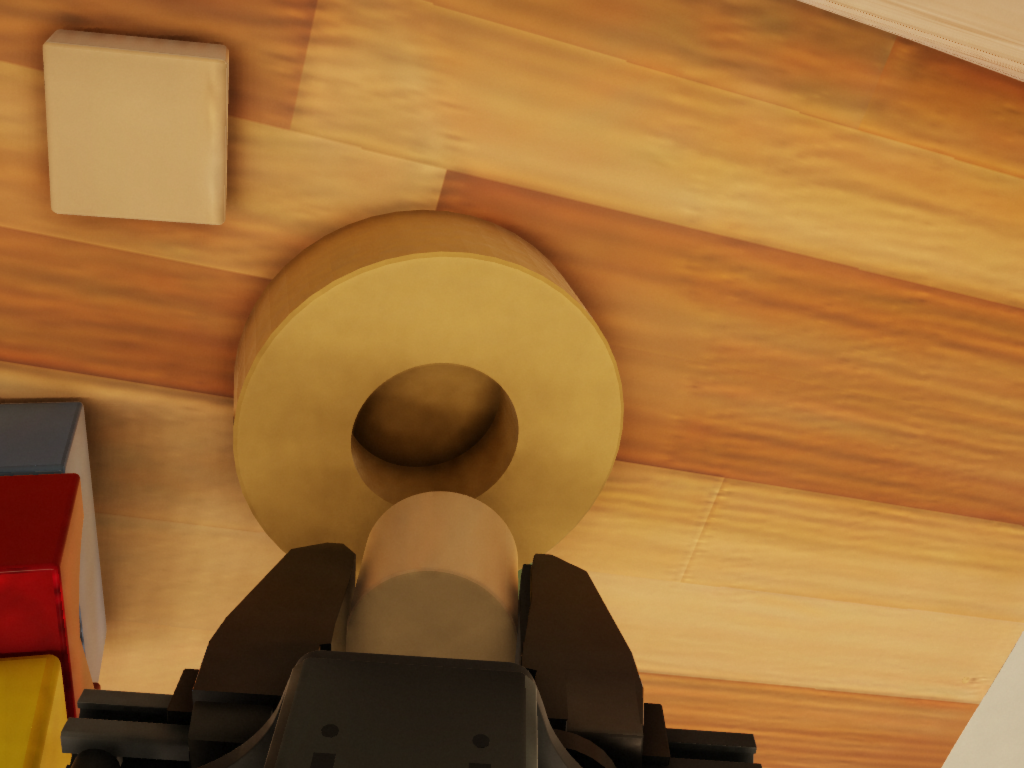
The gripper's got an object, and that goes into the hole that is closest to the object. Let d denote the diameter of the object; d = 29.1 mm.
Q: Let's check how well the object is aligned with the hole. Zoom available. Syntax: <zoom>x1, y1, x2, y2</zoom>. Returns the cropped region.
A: <zoom>180, 230, 670, 720</zoom>
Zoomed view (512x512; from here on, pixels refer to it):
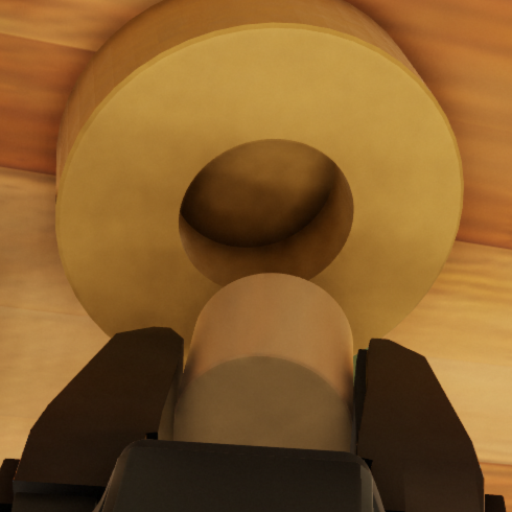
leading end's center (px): [273, 343]
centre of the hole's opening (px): [267, 218]
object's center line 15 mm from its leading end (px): [268, 387]
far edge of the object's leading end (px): [291, 410]
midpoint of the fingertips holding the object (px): [269, 377]
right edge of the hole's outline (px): [352, 193]
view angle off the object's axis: 30°
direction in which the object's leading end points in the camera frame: [0.00, -0.35, 0.94]
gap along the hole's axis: 16 mm
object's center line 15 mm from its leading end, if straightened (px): [287, 394]
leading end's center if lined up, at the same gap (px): [281, 263]
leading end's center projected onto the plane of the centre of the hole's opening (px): [260, 294]

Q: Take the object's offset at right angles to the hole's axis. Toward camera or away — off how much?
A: 16 mm away from the camera.

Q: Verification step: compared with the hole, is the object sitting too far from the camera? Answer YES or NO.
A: YES

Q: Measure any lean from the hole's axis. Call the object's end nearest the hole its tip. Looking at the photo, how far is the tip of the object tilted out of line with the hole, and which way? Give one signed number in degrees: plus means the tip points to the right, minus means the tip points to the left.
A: 11°

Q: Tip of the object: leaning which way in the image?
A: Right

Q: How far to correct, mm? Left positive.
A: -5 mm

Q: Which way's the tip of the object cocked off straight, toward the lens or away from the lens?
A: Away
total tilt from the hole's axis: 14°
